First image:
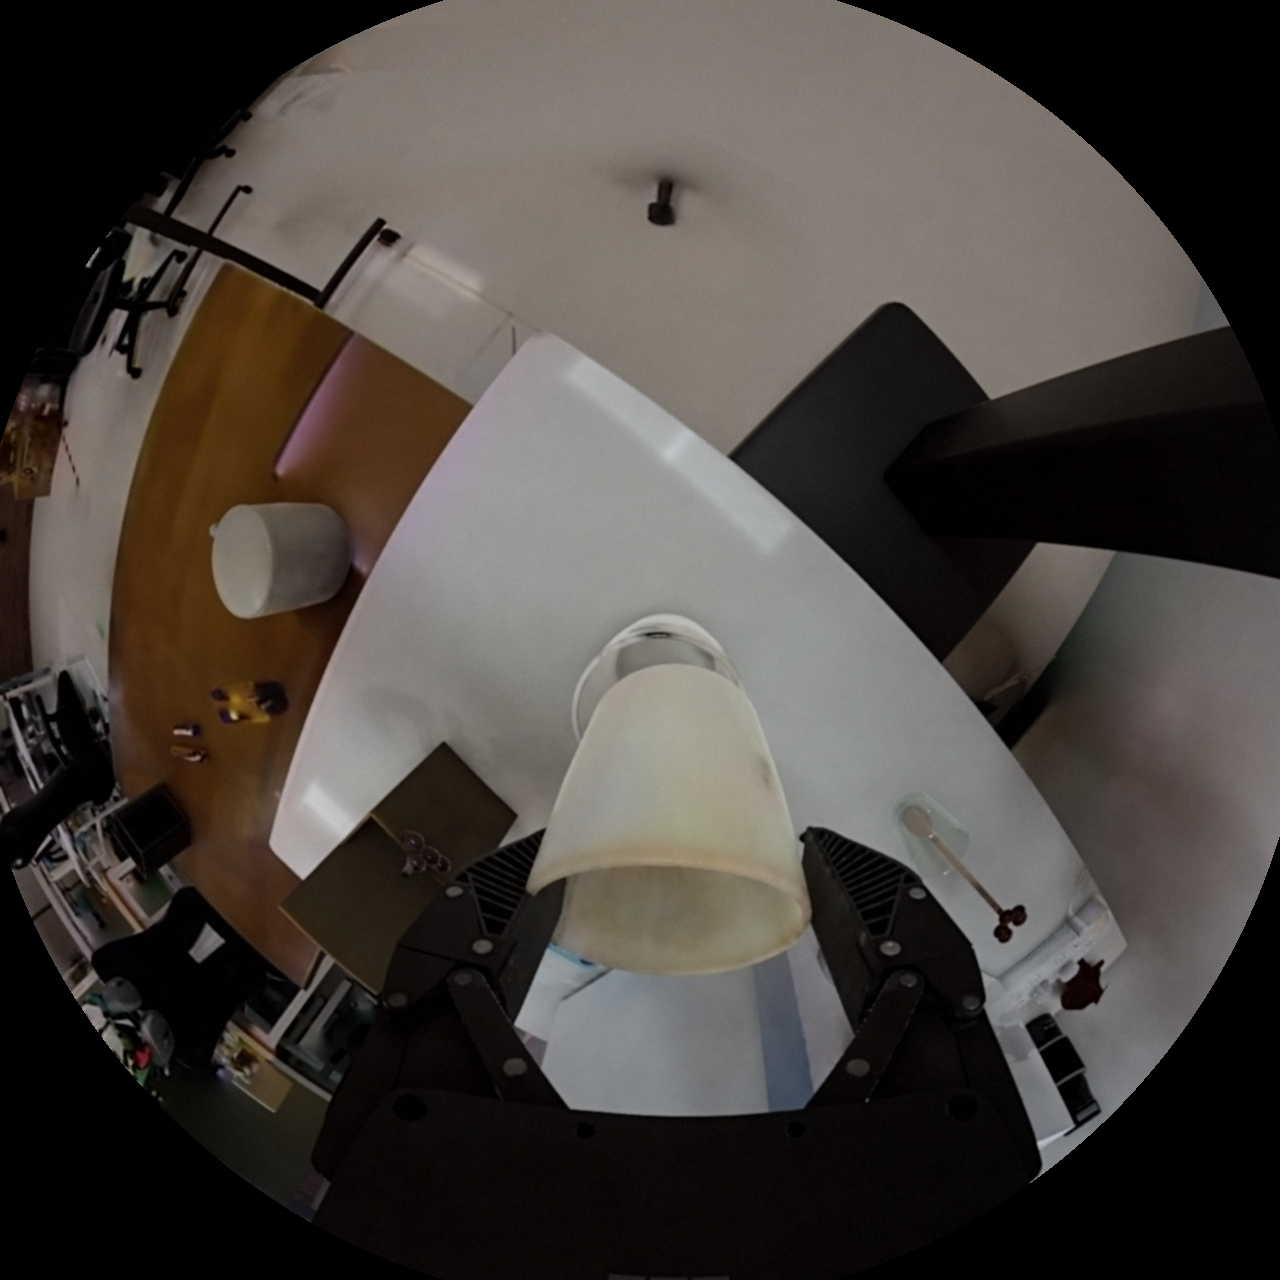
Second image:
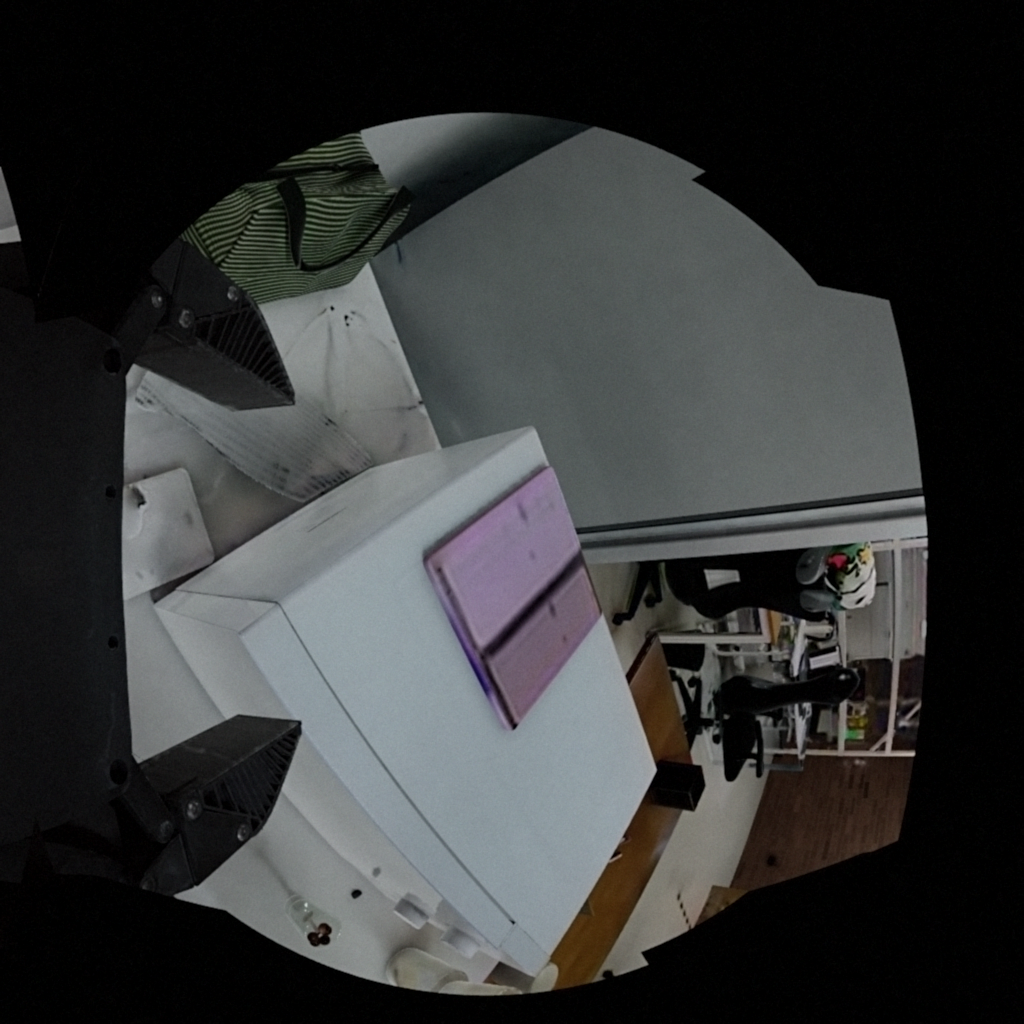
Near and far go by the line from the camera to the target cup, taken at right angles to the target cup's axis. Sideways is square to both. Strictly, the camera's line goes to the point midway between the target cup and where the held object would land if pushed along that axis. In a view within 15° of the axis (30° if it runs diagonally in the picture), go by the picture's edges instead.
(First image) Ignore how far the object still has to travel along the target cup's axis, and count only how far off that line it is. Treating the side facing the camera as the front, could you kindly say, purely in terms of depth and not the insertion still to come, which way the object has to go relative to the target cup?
Toward the back

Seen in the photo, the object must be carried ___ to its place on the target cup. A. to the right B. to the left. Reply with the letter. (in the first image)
B

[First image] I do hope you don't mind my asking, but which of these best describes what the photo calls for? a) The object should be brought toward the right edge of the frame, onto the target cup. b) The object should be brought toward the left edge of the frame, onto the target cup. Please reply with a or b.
b

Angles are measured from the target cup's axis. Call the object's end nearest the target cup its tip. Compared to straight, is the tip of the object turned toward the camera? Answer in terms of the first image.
Yes

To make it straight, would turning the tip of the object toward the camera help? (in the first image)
No
